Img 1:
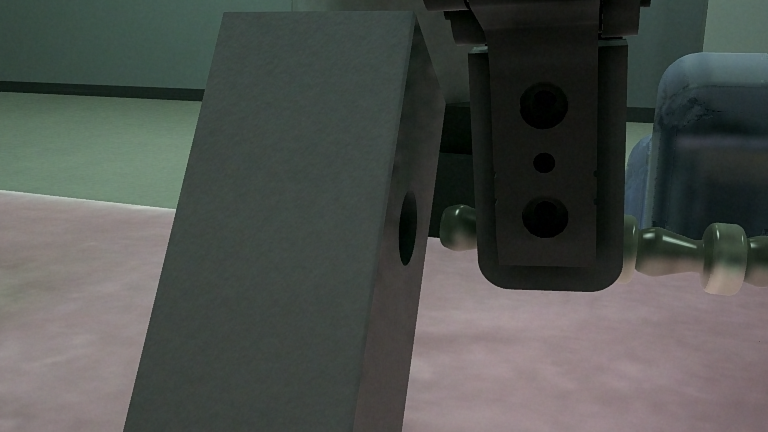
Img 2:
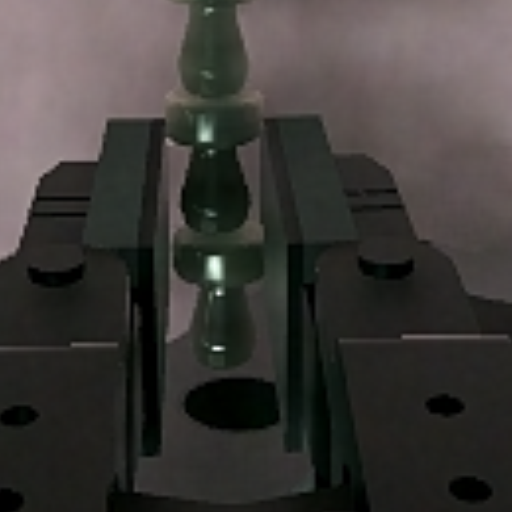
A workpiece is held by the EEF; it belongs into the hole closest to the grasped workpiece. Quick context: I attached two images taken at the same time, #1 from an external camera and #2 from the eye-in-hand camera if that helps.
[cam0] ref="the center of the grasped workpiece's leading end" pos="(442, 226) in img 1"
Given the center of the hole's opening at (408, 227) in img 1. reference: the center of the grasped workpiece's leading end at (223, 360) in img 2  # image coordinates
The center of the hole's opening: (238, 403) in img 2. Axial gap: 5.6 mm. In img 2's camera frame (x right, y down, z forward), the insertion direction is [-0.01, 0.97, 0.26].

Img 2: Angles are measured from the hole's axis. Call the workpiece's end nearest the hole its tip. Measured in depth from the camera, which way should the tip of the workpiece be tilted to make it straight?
Away from the camera
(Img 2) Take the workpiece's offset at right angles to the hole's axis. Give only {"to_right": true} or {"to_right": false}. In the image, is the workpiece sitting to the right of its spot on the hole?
{"to_right": false}
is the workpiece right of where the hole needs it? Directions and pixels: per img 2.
no
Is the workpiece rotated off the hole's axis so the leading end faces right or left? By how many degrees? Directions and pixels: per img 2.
1° right
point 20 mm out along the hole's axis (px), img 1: (523, 236)
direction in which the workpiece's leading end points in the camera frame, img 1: [-0.97, -0.10, 0.24]
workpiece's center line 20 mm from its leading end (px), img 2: (220, 198)
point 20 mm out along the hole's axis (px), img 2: (240, 246)
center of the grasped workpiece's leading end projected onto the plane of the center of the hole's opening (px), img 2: (223, 403)
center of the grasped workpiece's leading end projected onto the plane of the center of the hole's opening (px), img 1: (410, 224)
